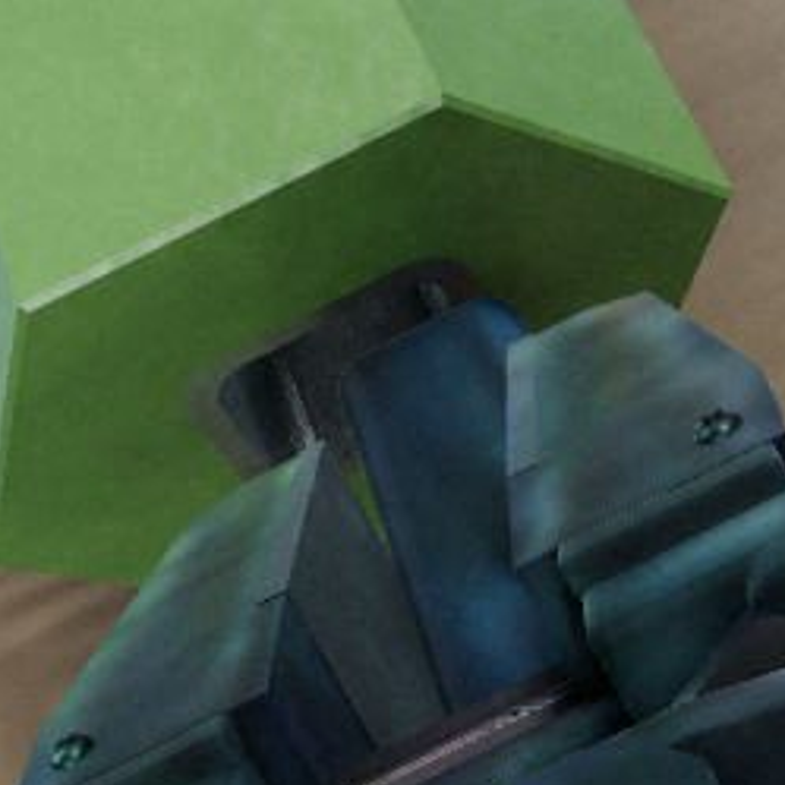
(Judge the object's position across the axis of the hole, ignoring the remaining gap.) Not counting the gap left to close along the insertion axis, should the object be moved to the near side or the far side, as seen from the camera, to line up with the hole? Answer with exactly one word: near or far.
far
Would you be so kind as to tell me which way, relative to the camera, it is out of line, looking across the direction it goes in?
Toward the camera
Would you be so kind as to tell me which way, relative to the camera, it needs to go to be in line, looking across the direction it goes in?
Away from the camera
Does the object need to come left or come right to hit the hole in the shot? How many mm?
Left, 7 mm
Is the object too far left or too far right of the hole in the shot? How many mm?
Right, 7 mm
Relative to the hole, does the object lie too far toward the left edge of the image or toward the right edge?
It lies too far toward the right edge.
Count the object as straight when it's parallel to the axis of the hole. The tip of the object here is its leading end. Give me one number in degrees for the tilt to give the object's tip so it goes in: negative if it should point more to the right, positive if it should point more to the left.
+3°
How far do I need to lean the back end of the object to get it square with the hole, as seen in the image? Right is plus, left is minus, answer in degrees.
3°
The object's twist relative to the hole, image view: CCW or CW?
CCW
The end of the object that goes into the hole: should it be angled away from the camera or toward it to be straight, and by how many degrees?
Toward the camera, 6°
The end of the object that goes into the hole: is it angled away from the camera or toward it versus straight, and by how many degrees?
Away from the camera, 6°
